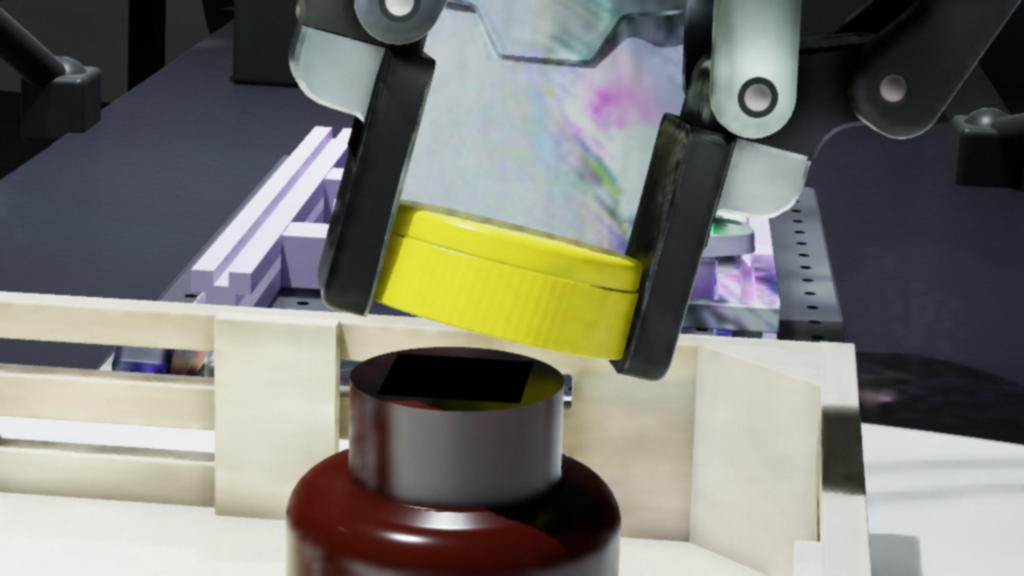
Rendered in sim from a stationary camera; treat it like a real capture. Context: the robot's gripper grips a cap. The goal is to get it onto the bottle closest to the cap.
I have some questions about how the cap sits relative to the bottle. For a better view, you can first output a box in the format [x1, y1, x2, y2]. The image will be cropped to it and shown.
[290, 70, 720, 500]
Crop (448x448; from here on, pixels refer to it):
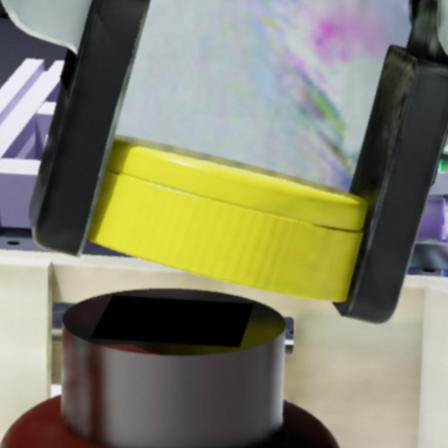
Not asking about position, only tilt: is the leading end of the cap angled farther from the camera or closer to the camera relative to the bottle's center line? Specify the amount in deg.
11 degrees closer
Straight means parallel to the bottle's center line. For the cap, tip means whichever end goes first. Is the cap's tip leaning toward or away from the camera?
It's leaning toward the camera.
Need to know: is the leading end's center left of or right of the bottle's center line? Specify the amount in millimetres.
4.9 mm right
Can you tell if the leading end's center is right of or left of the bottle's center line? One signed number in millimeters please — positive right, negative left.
+4.9
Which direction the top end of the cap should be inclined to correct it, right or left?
It should be inclined to the left.
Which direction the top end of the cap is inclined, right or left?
It is inclined to the right.
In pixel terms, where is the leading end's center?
[210, 265]
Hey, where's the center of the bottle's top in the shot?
[174, 320]
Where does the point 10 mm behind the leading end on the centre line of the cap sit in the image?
[227, 196]
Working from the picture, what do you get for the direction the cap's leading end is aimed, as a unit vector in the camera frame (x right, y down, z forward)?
[-0.25, 0.97, 0.07]
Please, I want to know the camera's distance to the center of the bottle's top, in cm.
35.1 cm
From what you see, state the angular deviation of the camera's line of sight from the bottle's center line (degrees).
72
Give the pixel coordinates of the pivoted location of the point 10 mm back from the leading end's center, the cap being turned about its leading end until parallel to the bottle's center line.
[212, 196]
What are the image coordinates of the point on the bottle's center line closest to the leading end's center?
[175, 260]
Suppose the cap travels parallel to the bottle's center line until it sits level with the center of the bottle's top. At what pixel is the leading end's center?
[208, 325]
